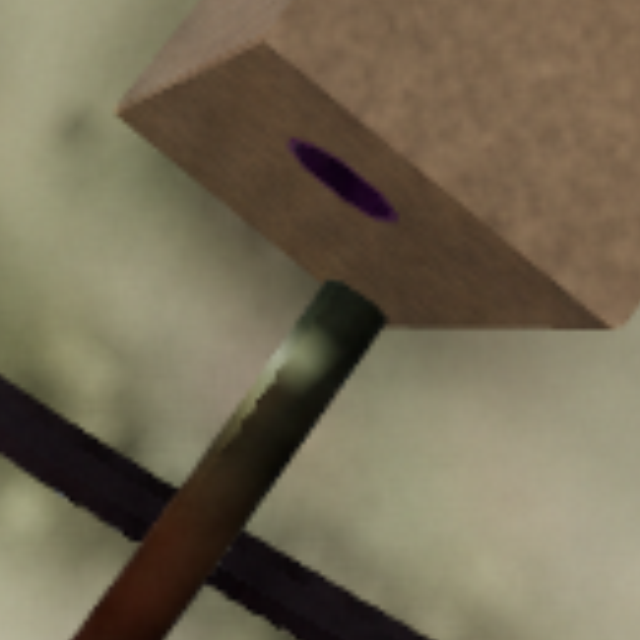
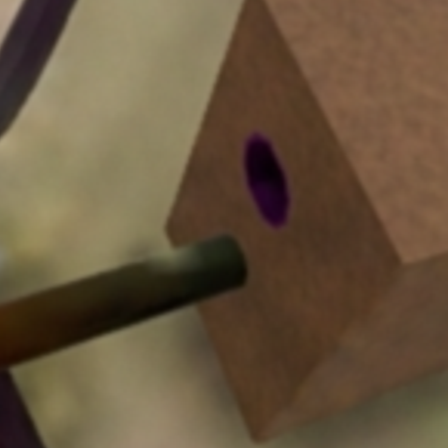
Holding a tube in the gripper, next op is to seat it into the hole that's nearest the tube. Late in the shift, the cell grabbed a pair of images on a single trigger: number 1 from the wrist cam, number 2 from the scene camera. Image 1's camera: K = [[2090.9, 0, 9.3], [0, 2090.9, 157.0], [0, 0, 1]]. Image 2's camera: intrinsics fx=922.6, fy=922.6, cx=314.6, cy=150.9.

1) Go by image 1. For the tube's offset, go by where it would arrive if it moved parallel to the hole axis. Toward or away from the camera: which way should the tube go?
Toward the camera

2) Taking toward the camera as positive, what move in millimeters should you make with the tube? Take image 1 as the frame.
3 mm

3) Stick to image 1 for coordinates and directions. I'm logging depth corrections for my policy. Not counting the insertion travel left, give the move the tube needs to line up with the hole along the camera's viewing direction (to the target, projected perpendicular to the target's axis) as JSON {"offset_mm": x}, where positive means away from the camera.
{"offset_mm": -3}

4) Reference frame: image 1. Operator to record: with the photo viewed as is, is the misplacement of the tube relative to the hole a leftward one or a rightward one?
Rightward
